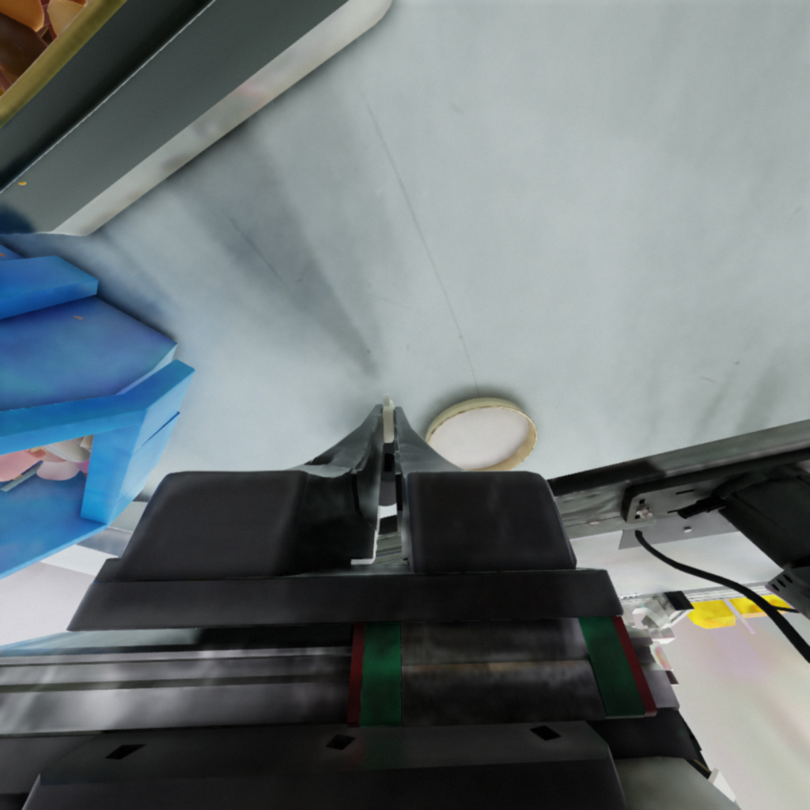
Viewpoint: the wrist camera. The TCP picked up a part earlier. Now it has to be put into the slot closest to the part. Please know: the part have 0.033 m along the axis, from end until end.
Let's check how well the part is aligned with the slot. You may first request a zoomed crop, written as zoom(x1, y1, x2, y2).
zoom(340, 360, 480, 500)
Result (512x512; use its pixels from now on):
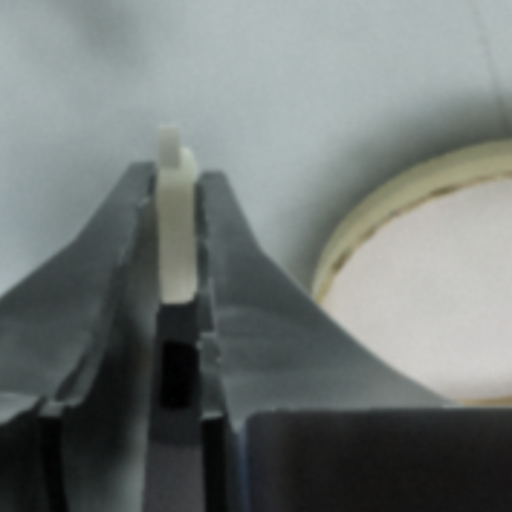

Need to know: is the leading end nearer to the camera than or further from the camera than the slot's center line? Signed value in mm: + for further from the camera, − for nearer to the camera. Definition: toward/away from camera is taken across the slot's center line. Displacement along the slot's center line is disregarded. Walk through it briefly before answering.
Leading end at (179, 289), slot at (180, 374)
Gap along the axis ≈ 22.0 mm
Pushed straight in, it lands at (165, 366)
Its miss has a component of 5.1 px further from the camera
Scale that way ≈ 4.19 px/mm
Offset = 5.1 / 4.19 = 1.2 mm
Answer: 1.2

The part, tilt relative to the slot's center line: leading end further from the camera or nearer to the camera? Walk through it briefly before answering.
If it were straight, the part would be seen about 43° from end-on
It's seen about 51° from end-on
Its rear end leans 51 - 43 = 8° further from the camera, so its leading end points nearer to the camera
Answer: Nearer
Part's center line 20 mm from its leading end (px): (176, 195)
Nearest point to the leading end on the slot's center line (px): (196, 298)
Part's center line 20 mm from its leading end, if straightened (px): (194, 207)
